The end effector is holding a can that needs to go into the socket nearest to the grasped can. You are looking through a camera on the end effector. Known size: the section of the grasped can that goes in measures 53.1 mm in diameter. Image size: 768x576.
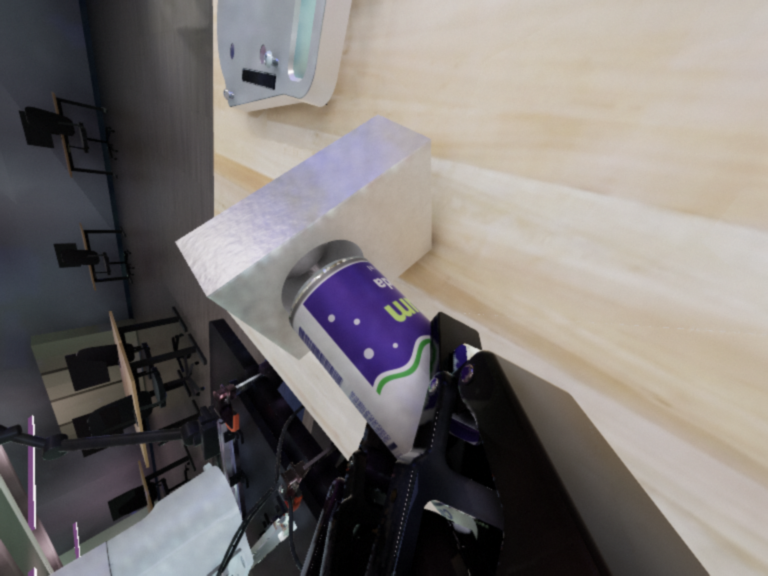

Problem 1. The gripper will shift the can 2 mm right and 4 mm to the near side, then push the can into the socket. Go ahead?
Not yet. That move goes the wrong way. Tilt the can's back end 10.6° to the near side, pivoting on its leading end. Move the can 2 mm right and 4 mm to the far side. Then slide it straight in.

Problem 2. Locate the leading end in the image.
(327, 288)

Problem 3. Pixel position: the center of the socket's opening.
(326, 281)

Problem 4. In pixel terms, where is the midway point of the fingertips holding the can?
(421, 355)

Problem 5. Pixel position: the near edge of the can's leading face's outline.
(312, 273)

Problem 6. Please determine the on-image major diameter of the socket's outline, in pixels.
97 px

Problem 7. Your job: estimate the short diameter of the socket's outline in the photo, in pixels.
59 px

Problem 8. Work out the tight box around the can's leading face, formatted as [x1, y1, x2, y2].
[289, 255, 359, 318]

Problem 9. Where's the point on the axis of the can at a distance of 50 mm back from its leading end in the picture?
(390, 357)

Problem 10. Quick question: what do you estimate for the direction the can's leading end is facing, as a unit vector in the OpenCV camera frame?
[-0.67, -0.67, 0.30]

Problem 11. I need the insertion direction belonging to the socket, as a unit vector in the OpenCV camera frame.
[-0.65, -0.59, 0.47]

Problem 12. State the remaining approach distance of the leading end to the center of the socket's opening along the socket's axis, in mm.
7 mm

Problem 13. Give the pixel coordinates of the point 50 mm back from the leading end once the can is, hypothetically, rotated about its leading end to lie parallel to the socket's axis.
(388, 353)

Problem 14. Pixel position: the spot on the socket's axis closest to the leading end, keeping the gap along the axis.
(333, 288)

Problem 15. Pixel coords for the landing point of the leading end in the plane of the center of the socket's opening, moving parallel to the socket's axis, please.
(320, 281)
